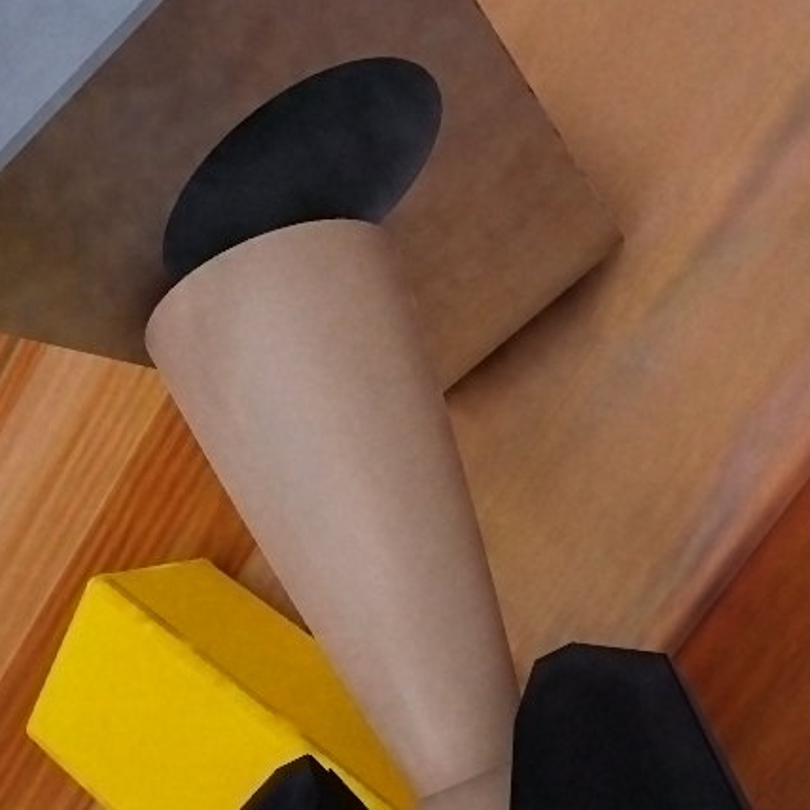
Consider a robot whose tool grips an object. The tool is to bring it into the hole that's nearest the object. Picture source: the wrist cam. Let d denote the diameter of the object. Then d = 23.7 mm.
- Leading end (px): [274, 301]
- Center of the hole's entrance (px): [308, 191]
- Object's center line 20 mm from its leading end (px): [361, 506]
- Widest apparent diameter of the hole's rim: 332 px
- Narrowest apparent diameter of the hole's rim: 167 px
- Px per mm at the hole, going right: 11.8
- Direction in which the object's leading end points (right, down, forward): [-0.37, -0.85, 0.38]
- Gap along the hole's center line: 4 mm
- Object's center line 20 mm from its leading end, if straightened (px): [404, 482]
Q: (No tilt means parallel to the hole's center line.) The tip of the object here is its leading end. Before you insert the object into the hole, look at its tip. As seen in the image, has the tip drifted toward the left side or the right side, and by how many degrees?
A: The right side, 11 degrees
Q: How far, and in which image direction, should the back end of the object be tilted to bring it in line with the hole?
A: 11° to the right
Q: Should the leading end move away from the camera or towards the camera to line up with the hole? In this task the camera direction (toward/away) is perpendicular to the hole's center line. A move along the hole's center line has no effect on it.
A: Towards
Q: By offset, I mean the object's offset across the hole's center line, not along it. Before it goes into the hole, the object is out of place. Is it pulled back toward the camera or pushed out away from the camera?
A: Pushed out
